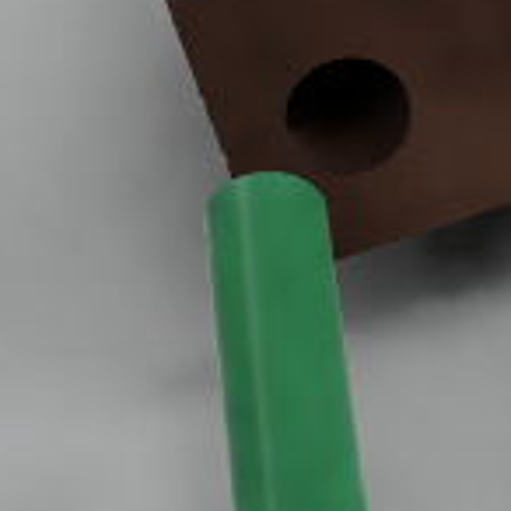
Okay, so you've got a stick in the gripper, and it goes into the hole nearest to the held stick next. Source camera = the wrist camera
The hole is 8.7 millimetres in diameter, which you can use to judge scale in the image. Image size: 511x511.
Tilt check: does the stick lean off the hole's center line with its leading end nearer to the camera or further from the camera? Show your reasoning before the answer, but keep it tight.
If it were straight, the stick would be seen about 28° from end-on
It's seen about 46° from end-on
Its tail end leans 46 - 28 = 18° further from the camera, so its leading end points nearer to the camera
Answer: nearer
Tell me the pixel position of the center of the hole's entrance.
(348, 117)
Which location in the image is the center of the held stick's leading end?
(265, 216)
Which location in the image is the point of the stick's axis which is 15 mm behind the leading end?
(288, 401)
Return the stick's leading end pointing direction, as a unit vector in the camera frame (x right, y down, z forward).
[-0.13, -0.85, 0.51]
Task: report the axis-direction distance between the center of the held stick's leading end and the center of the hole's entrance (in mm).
12.3 mm
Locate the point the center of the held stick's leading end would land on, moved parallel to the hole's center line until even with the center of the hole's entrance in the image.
(246, 131)
